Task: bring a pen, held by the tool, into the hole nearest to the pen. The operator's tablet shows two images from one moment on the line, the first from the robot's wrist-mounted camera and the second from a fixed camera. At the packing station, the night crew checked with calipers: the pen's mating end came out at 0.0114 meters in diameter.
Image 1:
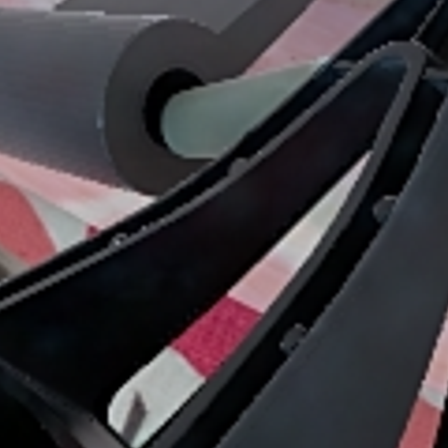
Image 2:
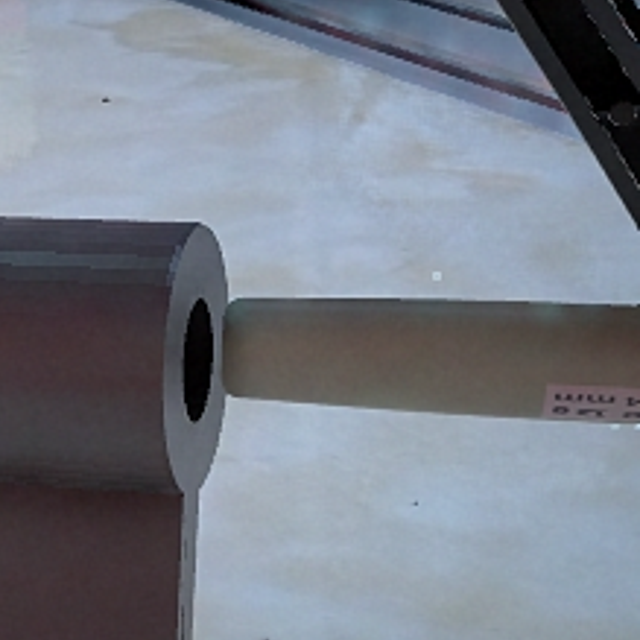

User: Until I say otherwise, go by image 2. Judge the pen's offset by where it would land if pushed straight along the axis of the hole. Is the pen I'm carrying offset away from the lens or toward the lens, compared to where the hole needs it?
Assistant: It's offset toward the lens.

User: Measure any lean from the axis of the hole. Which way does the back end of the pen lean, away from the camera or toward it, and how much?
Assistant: Away from the camera, 13 degrees.

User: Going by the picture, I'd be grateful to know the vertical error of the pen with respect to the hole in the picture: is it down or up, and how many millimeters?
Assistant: Up, 1 mm

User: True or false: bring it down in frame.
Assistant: True
